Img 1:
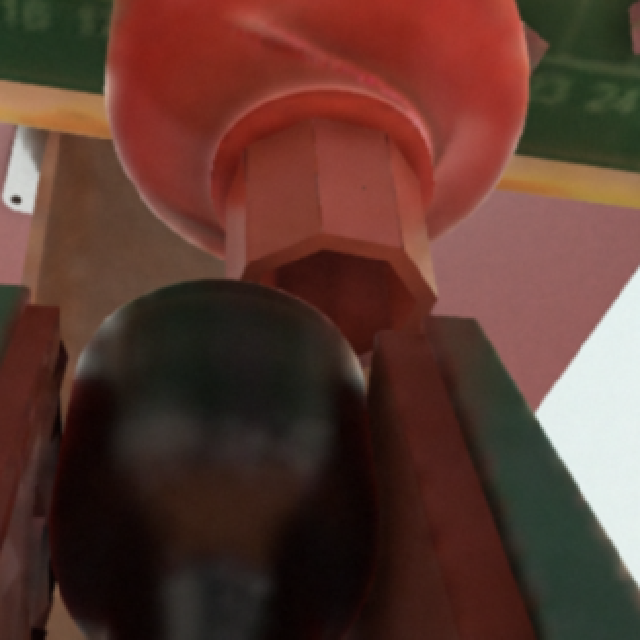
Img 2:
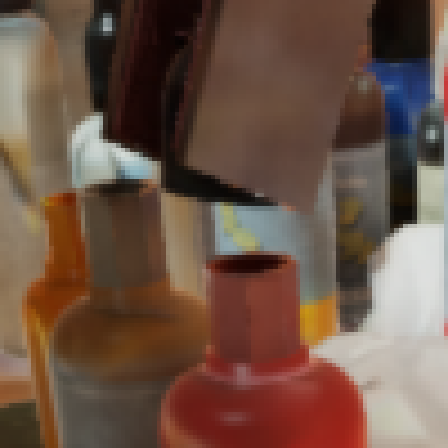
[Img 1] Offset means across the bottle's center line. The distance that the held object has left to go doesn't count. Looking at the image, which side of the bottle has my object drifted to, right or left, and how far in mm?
Left, 7.8 mm

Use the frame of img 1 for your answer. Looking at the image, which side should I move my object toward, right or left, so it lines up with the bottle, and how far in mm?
Right, 7.8 mm

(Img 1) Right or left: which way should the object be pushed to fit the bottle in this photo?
It should be pushed to the right.

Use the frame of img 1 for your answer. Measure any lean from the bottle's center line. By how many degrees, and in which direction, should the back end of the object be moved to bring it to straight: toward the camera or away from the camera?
12.3°, away from the camera

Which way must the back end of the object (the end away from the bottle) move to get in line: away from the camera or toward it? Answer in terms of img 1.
Away from the camera
